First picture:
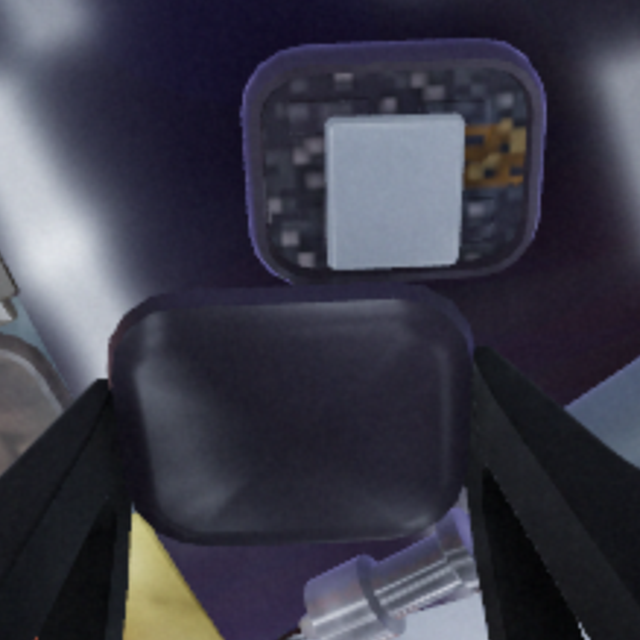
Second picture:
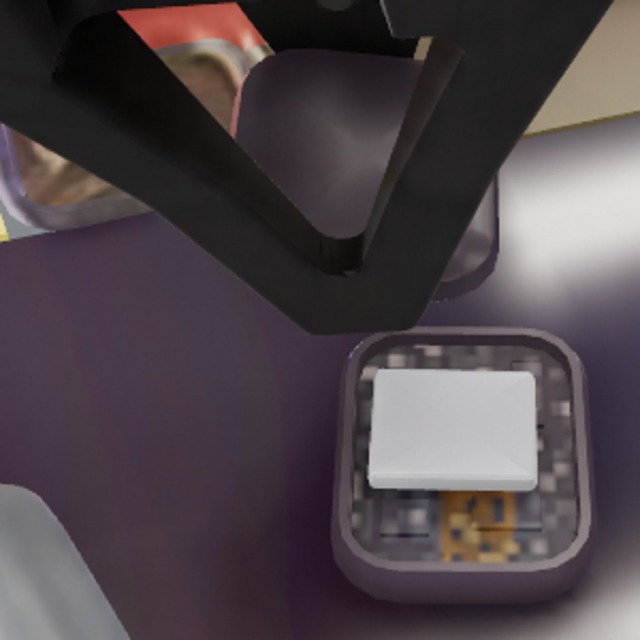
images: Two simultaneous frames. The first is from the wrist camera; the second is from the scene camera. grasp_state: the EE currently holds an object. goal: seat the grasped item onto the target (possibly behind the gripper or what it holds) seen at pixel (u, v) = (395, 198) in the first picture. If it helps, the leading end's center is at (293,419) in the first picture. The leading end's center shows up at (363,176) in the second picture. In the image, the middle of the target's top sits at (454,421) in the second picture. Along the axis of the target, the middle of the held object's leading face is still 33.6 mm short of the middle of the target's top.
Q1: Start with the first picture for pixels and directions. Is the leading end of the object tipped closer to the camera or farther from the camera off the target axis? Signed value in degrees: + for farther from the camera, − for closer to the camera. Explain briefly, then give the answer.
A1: Leading end at (293,419)
10 mm back along its center line: (294,467)
If it were straight, that would be at (294,474)
The difference has a component of 7.2 px closer to the camera
At about 6.64 px/mm, that's 7.2 / 6.64 = 1.1 mm
Its rear end leans asin(1.1 / 10) = 6° that way, so its leading end points farther from the camera
=> 6

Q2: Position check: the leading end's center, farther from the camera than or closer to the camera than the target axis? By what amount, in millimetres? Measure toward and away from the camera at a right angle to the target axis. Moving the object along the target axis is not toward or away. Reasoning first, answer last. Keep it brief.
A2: The first picture: leading end at (293,419), target at (395,198)
The second picture: leading end at (363,176), target at (454,421)
Let g be the gap along the axis, d the offset away from the first picture's camera, and s the offset to the right in the first picture
s ≈ -17.1 mm
In the first picture it looks 22.4 mm out along the axis: 0.44 g + 0.89 d + 0.13 s = 22.4
In the second picture it looks 32.2 mm out along the axis: 0.58 g - 0.09 d - 0.81 s = 32.2
Solving: g = 33.4 mm, d = 11.2 mm
=> 11.2 mm farther
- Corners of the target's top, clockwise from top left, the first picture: (325,122), (468,118), (460,268), (327,273)
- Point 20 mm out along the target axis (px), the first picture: (414,266)
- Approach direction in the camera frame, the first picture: [-0.02, -0.33, 0.94]
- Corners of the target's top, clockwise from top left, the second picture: (373,364), (536,367), (538,482), (366,478)
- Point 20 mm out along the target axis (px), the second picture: (455,335)
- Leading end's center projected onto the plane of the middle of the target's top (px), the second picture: (371,335)
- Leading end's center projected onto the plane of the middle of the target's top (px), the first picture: (289,278)

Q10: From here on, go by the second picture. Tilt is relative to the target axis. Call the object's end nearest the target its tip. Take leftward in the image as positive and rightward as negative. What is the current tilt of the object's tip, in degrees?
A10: 6°

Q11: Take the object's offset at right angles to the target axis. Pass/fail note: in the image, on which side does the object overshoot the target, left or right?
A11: Left
